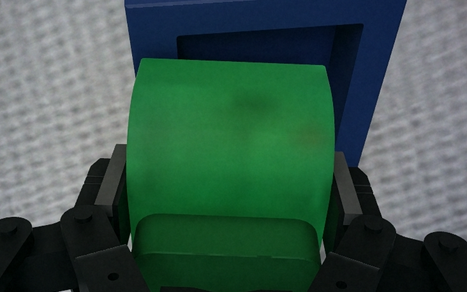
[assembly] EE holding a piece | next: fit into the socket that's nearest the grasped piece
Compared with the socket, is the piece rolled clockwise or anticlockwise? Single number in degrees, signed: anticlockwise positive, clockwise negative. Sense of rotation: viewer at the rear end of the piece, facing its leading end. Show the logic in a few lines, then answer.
Across its leading end, its midline runs from [145, 132] to [313, 139]
Matched to the socket, that would run from [145, 135] to [314, 137]
So it's rolled about 2° clockwise
Answer: -2
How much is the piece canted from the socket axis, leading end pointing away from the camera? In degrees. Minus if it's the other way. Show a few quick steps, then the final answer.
Leading end at [229, 136]
50 mm back along its center line: [227, 235]
If it were straight, that would be at [248, 255]
The difference has a component of 19.2 px nearer to the camera
At about 1.69 px/mm, that's 19.2 / 1.69 = 11.4 mm
Its rear end leans asin(11.4 / 50) = 13° that way, so its leading end points further from the camera
Answer: 13
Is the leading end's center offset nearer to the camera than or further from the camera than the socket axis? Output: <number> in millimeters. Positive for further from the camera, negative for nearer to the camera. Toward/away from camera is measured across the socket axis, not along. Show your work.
Leading end at [229, 136], socket at [265, 97]
Gap along the axis ≈ 13.6 mm
Pushed straight in, it lands at [225, 110]
Its miss has a component of 4.1 px further from the camera
Scale that way ≈ 1.84 px/mm
Offset = 4.1 / 1.84 = 2.2 mm
Answer: 2.2
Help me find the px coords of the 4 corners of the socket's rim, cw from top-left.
[176, 35], [364, 23], [335, 146], [185, 158]
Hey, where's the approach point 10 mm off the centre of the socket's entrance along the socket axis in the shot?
[270, 116]
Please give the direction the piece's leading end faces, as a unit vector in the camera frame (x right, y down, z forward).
[0.02, -0.61, 0.79]
